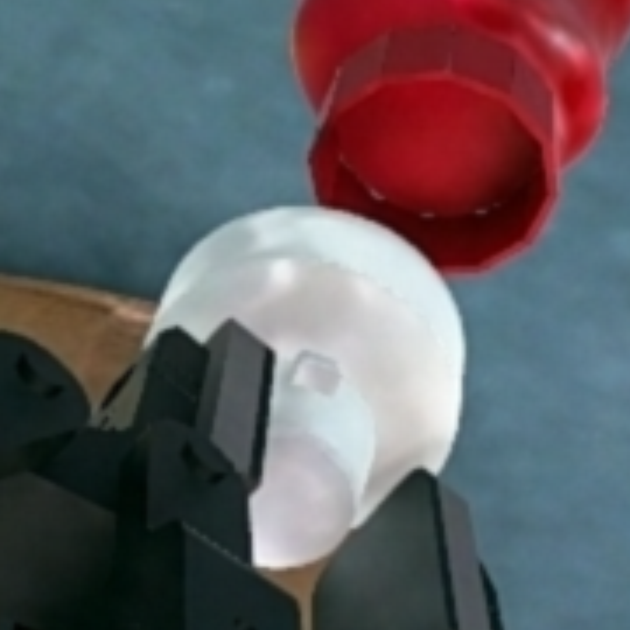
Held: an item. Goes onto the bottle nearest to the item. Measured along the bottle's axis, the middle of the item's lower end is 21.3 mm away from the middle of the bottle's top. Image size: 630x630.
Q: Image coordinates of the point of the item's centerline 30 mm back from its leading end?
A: [278, 478]
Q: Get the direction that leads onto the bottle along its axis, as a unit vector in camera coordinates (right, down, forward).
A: [0.11, -0.48, 0.87]
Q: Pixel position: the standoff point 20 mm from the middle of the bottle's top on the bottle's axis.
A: [421, 263]
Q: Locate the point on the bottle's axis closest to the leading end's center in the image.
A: [420, 269]
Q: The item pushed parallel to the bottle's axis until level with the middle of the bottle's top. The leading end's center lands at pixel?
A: [331, 246]
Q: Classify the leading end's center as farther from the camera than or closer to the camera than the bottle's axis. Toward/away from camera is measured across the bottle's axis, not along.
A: Farther
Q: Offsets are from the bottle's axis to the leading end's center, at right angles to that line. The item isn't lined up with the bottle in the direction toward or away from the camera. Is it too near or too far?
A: Too far
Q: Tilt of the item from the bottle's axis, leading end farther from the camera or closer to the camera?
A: Farther
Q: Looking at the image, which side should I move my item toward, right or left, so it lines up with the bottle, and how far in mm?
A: Right, 13 mm
